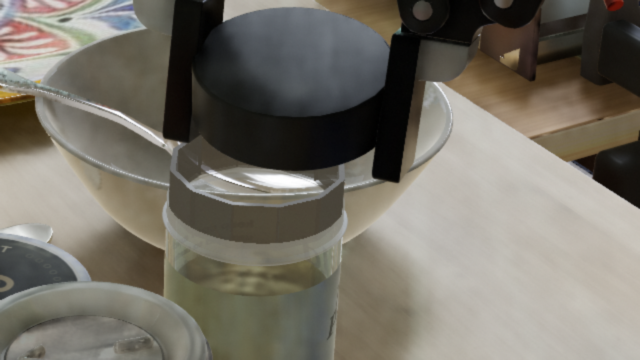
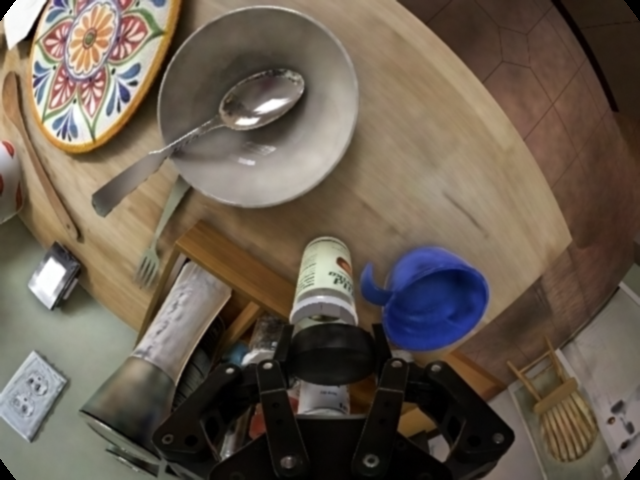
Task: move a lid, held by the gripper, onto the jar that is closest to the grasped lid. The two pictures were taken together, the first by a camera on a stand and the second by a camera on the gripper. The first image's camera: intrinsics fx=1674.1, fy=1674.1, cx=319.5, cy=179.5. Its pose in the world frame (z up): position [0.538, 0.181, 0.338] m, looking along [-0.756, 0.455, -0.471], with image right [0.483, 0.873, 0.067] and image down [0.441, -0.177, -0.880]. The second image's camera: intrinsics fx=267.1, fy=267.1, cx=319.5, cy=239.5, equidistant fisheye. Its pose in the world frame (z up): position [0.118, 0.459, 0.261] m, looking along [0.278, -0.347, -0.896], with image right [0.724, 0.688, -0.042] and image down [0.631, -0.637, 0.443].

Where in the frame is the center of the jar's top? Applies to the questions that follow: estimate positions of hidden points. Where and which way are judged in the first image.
(258, 163)

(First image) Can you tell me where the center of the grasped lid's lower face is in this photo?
(293, 110)

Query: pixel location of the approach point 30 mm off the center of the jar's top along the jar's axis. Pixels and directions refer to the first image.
(264, 55)

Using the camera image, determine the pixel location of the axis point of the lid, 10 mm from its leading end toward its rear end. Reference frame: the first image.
(293, 77)

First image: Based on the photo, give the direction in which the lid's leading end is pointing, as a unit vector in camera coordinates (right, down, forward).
[-0.03, 0.80, 0.60]

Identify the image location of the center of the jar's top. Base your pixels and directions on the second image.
(322, 338)

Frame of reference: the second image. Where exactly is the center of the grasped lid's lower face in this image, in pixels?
(332, 347)

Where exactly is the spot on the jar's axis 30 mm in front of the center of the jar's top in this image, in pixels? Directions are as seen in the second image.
(321, 375)

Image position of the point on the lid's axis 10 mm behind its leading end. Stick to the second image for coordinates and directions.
(332, 361)

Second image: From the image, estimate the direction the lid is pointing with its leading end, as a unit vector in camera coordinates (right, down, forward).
[0.03, -0.58, 0.81]

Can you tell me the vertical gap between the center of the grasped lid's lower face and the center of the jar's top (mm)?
13.5

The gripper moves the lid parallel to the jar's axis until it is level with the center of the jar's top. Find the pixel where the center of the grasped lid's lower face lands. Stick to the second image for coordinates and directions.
(332, 331)

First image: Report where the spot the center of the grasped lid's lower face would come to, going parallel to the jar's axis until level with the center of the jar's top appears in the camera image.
(290, 157)

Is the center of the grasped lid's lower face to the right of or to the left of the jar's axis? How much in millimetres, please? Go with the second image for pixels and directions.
6.4 mm right

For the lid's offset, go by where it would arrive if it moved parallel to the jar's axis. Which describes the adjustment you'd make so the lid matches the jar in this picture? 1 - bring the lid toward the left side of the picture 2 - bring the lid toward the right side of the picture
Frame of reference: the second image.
1

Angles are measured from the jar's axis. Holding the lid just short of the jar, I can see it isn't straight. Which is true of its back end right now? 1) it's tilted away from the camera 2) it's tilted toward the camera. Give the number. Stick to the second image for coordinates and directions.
1

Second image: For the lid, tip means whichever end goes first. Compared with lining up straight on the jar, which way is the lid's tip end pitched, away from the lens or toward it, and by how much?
Toward the lens, 9°

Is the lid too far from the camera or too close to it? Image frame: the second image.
Too close to the camera, by 6.6 mm.

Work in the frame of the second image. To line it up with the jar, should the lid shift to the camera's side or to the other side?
the other side

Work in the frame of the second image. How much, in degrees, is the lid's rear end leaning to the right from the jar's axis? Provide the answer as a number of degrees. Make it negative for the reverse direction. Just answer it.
1

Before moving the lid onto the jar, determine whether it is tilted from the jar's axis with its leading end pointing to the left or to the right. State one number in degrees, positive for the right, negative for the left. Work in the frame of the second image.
-1
